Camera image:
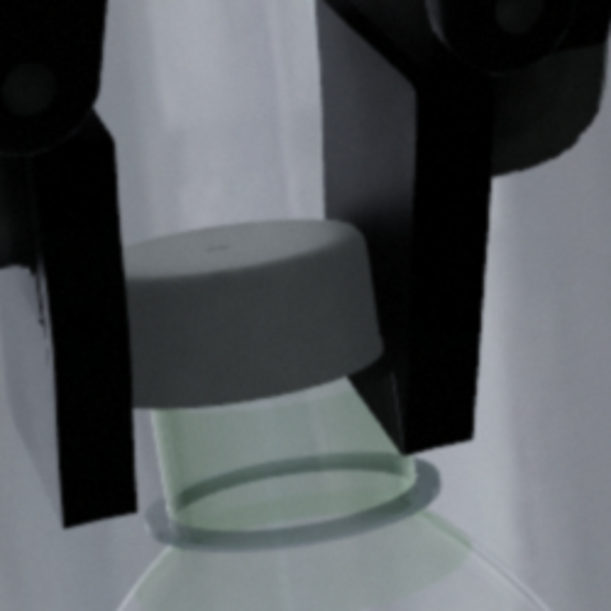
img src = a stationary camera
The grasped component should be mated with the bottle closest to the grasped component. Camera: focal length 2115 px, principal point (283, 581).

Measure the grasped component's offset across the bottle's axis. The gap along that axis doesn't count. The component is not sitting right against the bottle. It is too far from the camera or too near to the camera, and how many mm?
Too near to the camera, by 1.4 mm.
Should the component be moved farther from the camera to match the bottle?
Yes
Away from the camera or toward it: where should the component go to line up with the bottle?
Away from it
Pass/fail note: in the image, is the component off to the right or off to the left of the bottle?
Off to the left
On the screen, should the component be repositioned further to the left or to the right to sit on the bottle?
It should be repositioned further to the right.
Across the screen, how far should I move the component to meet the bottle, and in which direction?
3.4 mm to the right
